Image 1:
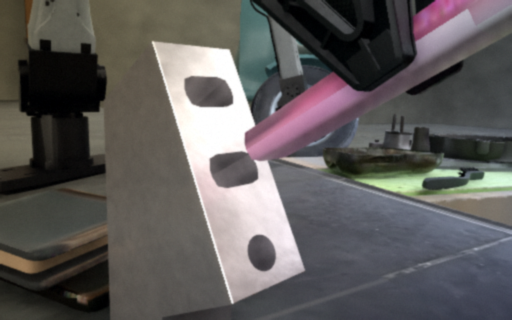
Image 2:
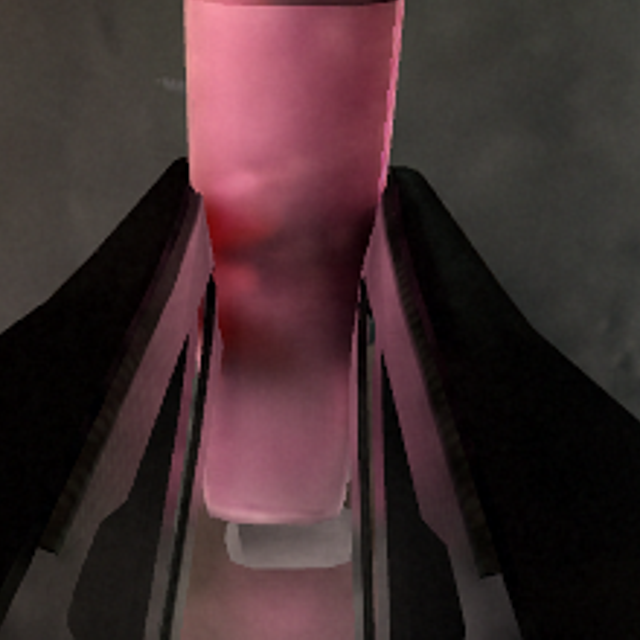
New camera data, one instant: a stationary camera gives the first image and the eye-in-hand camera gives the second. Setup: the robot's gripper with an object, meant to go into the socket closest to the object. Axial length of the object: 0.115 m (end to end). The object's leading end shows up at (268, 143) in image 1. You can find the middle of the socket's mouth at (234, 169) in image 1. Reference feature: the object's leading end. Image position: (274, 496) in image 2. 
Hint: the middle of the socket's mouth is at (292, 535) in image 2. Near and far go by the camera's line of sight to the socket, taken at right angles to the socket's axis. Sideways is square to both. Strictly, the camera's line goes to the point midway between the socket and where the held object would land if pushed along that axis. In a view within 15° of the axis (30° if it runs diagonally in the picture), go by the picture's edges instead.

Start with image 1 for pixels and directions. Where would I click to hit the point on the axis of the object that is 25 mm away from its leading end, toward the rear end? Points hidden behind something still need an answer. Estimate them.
(320, 113)
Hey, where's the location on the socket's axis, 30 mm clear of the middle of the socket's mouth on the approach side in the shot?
(291, 136)
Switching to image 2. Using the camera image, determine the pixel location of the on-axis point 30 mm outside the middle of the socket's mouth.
(285, 439)
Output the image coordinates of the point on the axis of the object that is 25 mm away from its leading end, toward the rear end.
(278, 398)
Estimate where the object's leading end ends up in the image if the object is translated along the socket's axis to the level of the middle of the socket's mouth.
(279, 548)
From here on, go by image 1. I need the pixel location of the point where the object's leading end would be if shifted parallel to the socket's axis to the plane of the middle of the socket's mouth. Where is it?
(236, 162)
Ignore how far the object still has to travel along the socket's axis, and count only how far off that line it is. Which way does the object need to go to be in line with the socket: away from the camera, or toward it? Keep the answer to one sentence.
It needs to go toward the camera.
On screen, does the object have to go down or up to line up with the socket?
Down
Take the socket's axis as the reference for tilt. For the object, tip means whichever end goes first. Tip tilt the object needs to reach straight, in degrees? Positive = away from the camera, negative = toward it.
-4.0°
